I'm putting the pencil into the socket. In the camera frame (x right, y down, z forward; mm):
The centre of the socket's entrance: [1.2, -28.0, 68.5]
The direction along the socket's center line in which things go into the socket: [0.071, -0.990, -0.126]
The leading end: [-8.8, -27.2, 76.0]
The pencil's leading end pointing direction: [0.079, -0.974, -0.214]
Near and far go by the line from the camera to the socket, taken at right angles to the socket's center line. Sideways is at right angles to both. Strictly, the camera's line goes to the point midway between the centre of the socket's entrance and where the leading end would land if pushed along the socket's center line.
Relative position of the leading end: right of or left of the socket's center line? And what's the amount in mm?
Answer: Left, 9.3 mm
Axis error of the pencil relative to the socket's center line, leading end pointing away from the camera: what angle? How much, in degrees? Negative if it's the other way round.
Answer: -5
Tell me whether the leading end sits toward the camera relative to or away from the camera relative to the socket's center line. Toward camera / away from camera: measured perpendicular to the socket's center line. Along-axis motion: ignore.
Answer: Away
